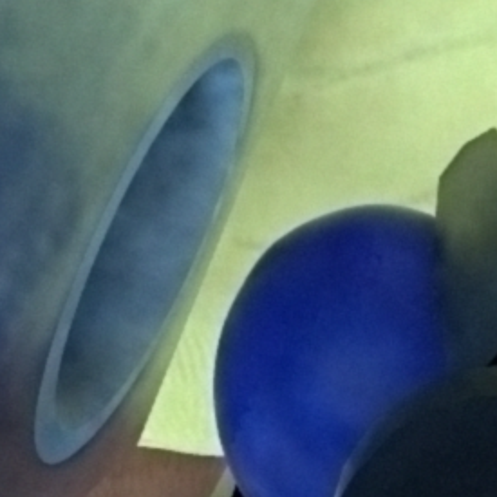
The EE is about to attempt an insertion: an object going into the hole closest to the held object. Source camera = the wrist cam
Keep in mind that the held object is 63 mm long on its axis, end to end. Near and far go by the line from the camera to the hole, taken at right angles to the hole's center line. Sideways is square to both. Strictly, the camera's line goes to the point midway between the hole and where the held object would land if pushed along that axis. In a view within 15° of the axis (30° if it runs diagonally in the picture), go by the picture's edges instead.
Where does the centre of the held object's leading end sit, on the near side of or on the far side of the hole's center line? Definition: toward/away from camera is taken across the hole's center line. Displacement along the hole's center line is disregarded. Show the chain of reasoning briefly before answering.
Leading end at (251, 274), hole at (165, 234)
Gap along the axis ≈ 9.2 mm
Pushed straight in, it lands at (180, 242)
Its miss has a component of 17.1 px to the far side
Scale that way ≈ 2.16 px/mm
Offset = 17.1 / 2.16 = 7.9 mm
Answer: far side
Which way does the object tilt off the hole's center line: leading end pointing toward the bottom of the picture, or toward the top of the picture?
up
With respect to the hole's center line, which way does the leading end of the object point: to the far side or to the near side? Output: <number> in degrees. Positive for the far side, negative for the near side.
-21
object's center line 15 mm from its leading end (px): (352, 355)
